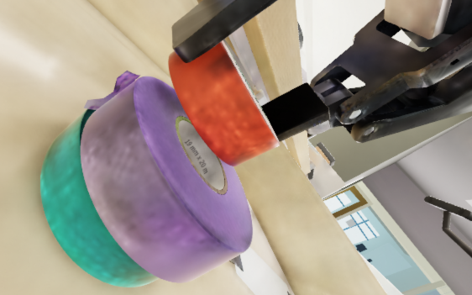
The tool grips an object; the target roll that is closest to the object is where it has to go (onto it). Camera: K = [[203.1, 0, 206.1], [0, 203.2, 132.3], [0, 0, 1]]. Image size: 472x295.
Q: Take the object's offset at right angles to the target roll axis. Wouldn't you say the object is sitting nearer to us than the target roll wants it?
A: No
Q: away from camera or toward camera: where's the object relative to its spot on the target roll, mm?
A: away from camera, 8.6 mm
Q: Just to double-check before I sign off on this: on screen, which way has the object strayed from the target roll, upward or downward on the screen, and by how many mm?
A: Upward, 13.4 mm
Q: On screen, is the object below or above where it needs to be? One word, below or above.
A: above
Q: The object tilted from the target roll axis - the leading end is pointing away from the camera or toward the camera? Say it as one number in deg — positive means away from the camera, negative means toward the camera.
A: 4.6
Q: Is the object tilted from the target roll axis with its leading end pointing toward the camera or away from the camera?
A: Away
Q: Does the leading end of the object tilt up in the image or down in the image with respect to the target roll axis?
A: Up
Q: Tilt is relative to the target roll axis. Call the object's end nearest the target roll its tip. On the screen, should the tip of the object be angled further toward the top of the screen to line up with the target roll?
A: No
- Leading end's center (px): (208, 110)
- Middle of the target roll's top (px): (204, 152)
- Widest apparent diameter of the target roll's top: 202 px
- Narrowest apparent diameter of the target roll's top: 65 px
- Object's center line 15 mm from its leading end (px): (239, 91)
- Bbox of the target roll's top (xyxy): [133, 75, 253, 252]
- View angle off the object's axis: 75.8 deg
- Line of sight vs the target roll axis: 73.3 deg
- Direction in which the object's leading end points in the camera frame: [-0.84, 0.46, 0.30]
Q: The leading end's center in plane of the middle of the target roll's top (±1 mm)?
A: No
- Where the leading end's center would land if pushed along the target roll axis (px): (191, 121)
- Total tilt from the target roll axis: 6.2 deg
